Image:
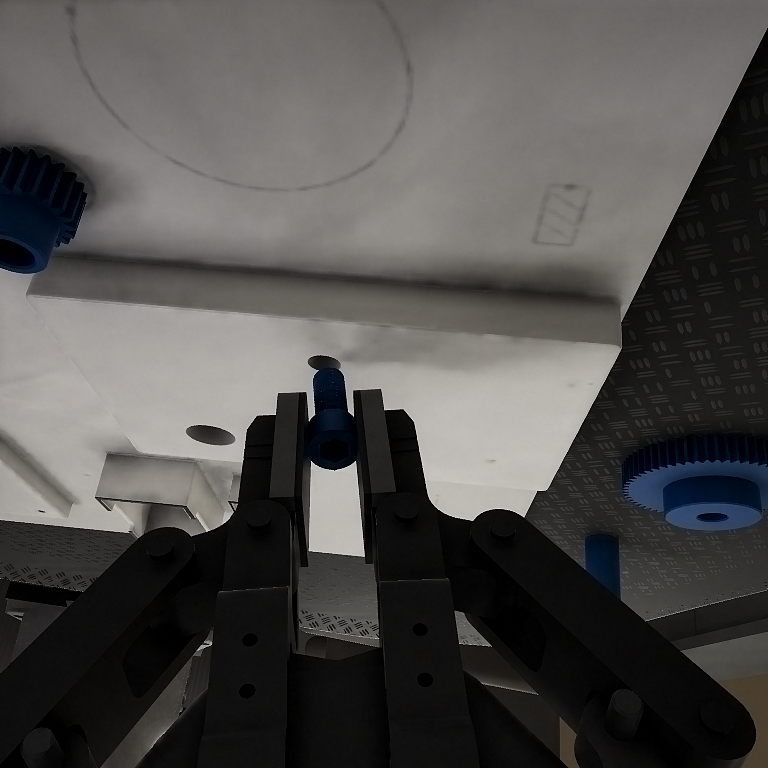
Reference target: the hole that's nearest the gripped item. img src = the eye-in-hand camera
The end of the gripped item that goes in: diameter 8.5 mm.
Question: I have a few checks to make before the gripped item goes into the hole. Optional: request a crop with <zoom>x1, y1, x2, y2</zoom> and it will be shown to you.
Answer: <zoom>250, 290, 450, 490</zoom>
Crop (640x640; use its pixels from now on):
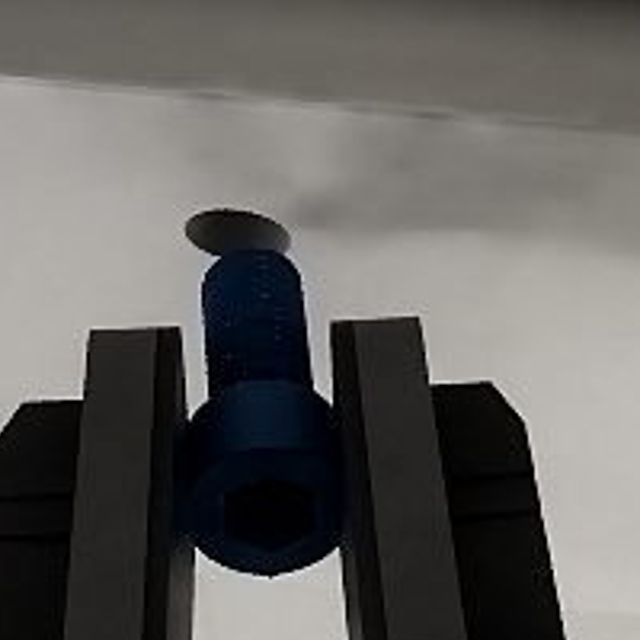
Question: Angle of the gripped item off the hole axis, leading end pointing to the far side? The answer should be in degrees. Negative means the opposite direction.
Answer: 28
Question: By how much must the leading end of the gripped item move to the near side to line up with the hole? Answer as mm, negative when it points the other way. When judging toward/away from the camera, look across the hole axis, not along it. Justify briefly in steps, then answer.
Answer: Leading end at [251, 284], hole at [237, 237]
Gap along the axis ≈ 6.6 mm
Pushed straight in, it lands at [261, 214]
Its miss has a component of 26.4 px to the near side
Scale that way ≈ 5.59 px/mm
Offset = 26.4 / 5.59 = 4.7 mm
=> -4.7
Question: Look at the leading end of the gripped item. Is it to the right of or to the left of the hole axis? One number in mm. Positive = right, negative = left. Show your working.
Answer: Leading end at [251, 284], hole at [237, 237]
Gap along the axis ≈ 6.6 mm
Pushed straight in, it lands at [261, 214]
Its miss has a component of 20.2 px right
Scale that way ≈ 11.87 px/mm
Offset = 20.2 / 11.87 = 1.7 mm
=> 1.7
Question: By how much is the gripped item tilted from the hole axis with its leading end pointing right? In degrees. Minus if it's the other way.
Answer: -8
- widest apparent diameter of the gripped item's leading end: 101 px
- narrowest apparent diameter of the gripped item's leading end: 81 px
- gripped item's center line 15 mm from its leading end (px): [260, 398]
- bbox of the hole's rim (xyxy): [185, 210, 290, 262]
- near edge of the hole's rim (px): [241, 212]
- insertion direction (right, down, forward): [0.10, -0.88, 0.45]
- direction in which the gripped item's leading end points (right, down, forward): [-0.10, -0.60, 0.80]
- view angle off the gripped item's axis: 36 deg
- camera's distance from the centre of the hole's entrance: 21.7 cm
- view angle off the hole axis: 62 deg
